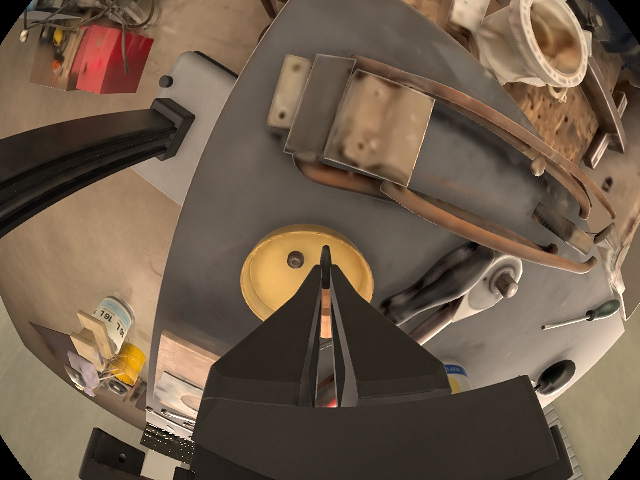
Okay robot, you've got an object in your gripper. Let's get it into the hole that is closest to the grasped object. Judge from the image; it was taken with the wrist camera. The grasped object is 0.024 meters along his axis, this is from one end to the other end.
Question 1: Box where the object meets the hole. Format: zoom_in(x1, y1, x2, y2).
zoom_in(260, 210, 390, 340)
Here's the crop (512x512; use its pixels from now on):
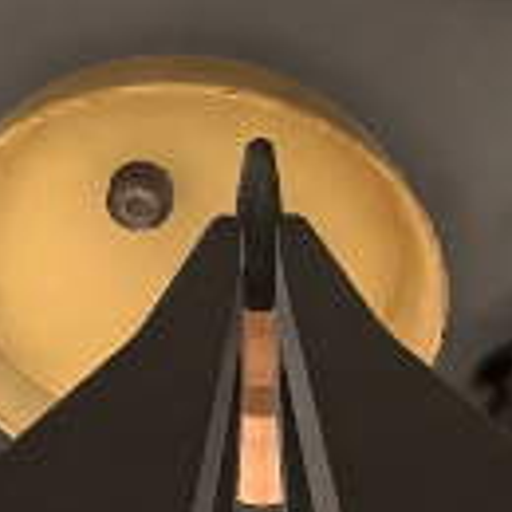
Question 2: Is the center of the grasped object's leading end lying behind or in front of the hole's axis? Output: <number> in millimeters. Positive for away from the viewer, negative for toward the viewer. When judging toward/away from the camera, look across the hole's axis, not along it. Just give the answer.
-4
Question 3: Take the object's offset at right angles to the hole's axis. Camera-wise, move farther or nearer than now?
Farther
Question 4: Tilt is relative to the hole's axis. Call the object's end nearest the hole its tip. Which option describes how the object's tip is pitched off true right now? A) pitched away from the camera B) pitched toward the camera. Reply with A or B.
B
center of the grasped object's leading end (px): (258, 300)
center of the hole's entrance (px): (261, 361)
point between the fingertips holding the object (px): (259, 254)
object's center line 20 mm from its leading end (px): (258, 172)
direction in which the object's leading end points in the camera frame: [0.02, 0.80, 0.60]
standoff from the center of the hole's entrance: 19 mm
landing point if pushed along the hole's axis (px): (259, 385)
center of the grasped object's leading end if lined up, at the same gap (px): (260, 274)
